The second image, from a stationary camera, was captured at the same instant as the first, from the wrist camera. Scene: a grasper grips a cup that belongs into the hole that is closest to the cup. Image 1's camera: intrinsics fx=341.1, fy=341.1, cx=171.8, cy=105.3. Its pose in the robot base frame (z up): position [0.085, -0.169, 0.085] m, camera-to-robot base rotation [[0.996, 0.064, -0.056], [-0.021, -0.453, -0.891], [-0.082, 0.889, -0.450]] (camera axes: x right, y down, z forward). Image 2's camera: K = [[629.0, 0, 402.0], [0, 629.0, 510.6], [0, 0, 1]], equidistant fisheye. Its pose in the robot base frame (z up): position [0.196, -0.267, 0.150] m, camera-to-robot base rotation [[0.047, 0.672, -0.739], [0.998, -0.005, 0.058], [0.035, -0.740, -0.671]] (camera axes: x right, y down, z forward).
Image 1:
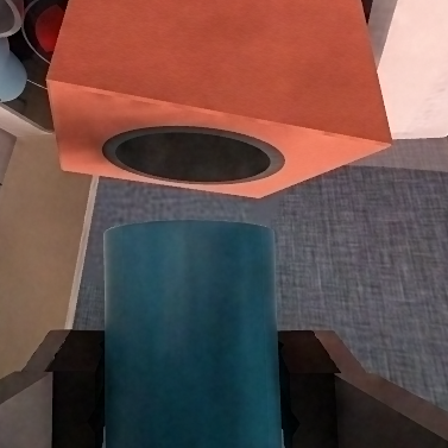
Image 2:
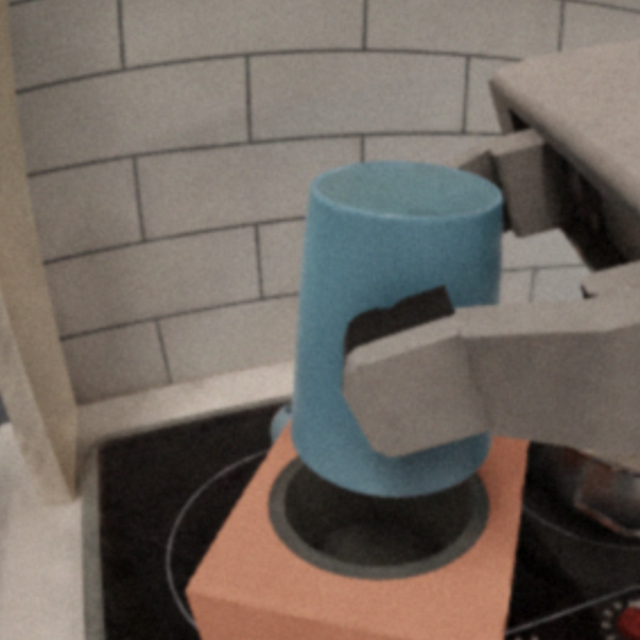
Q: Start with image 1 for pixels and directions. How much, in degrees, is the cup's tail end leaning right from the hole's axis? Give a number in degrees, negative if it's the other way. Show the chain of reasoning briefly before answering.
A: Leading end at (188, 233)
30 mm back along its center line: (191, 382)
If it were straight, that would be at (179, 380)
The difference has a component of 11.7 px right
At about 4.67 px/mm, that's 11.7 / 4.67 = 2.5 mm
Its tail end leans asin(2.5 / 30) = 5° that way, so its leading end points left
Final answer: 5

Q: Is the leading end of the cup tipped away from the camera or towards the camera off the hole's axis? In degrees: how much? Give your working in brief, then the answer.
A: Leading end at (188, 233)
30 mm back along its center line: (191, 382)
If it were straight, that would be at (179, 380)
The difference has a component of 0.6 px towards the camera
At about 1.24 px/mm, that's 0.6 / 1.24 = 0.5 mm
Its tail end leans asin(0.5 / 30) = 1° that way, so its leading end points away from the camera
Final answer: 1° away

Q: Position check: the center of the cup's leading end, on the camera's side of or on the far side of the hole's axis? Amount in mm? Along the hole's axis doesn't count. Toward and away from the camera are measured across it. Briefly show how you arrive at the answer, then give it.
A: Image 1: leading end at (188, 233), hole at (191, 161)
Image 2: leading end at (391, 426), hole at (378, 496)
Let g be the gap along the axis, d the offset away from image 1's camera, and s the offset to the right in image 1
s ≈ 0.2 mm
In image 1 it looks 18.1 mm out along the axis: 0.95 g + 0.3 d = 18.1
In image 2 it looks 2.5 mm across the axis (right is positive): -1.0 d + 0.04 s = 2.5
Solving: g = 19.8 mm, d = -2.5 mm
Final answer: 2.5 mm to the camera's side

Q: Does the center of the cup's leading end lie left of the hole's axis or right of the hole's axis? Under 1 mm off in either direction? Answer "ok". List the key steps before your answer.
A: Leading end at (188, 233), hole at (191, 161)
Gap along the axis ≈ 19.8 mm
Pushed straight in, it lands at (192, 159)
Its miss has a component of 0.9 px right
Scale that way ≈ 3.52 px/mm
Offset = 0.9 / 3.52 = 0.3 mm
Final answer: ok

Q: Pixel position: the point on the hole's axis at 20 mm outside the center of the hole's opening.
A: (187, 235)

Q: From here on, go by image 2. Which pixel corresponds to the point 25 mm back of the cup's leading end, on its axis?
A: (397, 323)

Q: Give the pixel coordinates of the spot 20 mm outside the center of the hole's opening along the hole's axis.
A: (379, 425)

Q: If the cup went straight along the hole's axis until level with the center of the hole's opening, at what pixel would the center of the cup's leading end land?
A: (389, 497)
